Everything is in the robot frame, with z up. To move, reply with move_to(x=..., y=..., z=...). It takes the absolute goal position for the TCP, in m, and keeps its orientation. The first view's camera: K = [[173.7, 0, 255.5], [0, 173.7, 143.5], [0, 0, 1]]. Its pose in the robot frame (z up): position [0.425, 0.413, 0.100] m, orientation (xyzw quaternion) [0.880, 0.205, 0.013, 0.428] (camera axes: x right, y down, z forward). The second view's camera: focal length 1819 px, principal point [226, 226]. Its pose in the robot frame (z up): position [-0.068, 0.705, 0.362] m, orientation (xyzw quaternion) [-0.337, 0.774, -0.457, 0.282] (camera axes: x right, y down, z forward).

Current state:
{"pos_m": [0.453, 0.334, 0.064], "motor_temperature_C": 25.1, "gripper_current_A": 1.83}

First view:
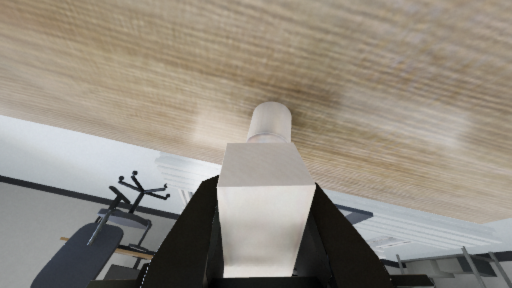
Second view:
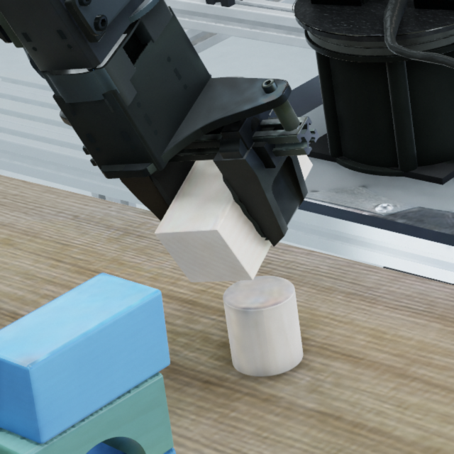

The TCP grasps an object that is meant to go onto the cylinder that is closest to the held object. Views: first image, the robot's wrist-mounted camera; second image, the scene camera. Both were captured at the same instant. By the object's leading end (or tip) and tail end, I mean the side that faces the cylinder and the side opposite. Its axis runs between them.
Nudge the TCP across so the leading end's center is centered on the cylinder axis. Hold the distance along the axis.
move_to(x=0.455, y=0.334, z=0.064)
